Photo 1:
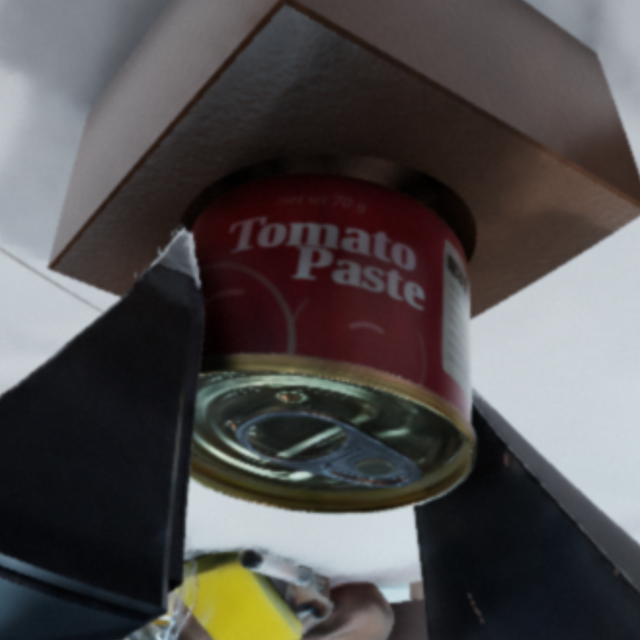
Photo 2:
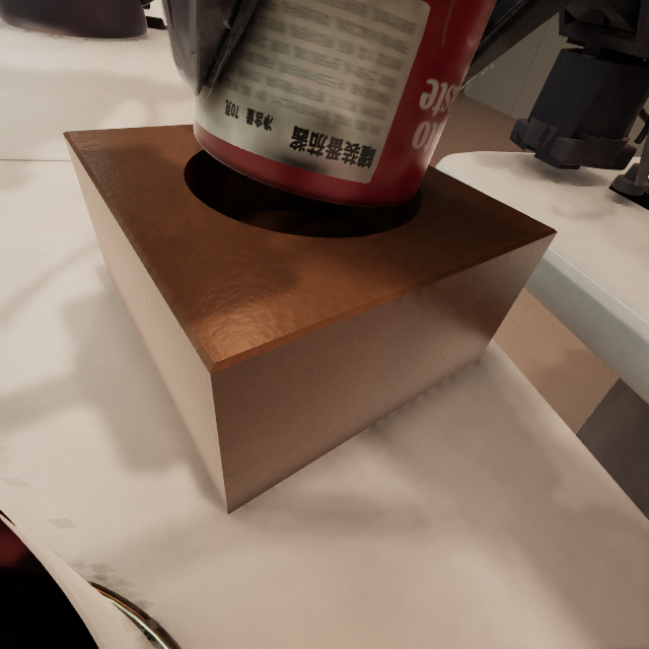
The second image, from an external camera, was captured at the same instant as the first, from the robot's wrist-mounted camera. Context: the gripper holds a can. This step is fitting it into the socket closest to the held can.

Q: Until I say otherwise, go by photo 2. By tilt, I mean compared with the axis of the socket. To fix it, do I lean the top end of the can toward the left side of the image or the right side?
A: Left side

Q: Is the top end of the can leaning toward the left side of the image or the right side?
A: Right side

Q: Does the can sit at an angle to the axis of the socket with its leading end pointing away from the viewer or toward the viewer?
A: toward

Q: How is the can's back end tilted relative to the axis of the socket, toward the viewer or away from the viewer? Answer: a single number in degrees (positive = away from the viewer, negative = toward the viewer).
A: +4.3
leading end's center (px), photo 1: x=326, y=267
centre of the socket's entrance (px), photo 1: x=327, y=250
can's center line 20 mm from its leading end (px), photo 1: x=314, y=358
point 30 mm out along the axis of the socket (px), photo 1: x=328, y=396
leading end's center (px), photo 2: x=310, y=159
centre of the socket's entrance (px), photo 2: x=307, y=176
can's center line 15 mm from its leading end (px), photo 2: x=326, y=87
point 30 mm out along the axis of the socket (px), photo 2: x=322, y=18
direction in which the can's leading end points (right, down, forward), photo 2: [-0.25, 0.75, 0.60]
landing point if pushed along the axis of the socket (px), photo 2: x=308, y=176
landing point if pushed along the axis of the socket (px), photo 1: x=326, y=249

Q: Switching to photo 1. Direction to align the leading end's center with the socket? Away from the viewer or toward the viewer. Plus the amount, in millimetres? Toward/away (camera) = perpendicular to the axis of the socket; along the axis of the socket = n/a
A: away, 0.2 mm
